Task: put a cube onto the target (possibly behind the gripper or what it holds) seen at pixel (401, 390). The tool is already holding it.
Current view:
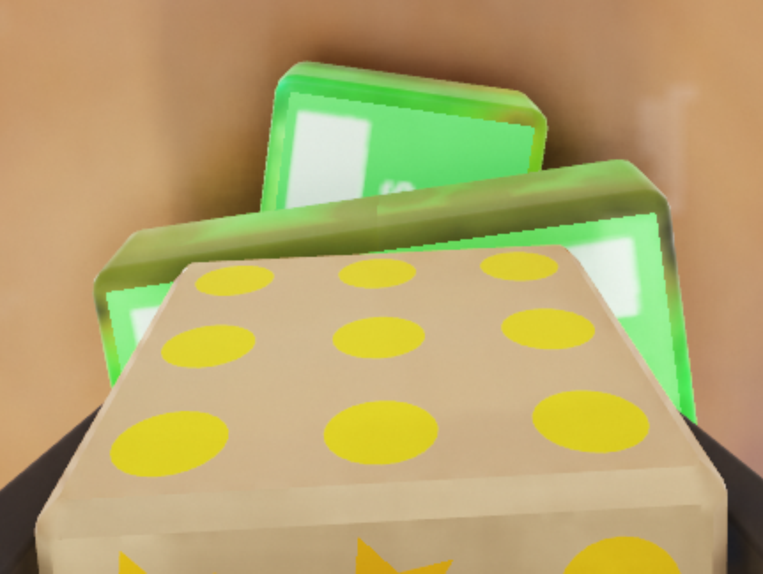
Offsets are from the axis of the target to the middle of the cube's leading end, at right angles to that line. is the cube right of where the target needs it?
no
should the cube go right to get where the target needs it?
yes
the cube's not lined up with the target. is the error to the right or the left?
to the left
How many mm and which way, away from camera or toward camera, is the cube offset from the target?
4 mm away from the camera.
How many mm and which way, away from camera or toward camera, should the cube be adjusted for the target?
4 mm toward the camera.
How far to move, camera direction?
4 mm toward the camera.
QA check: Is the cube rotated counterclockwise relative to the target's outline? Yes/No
No
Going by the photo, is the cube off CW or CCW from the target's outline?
It's off 6° CW.
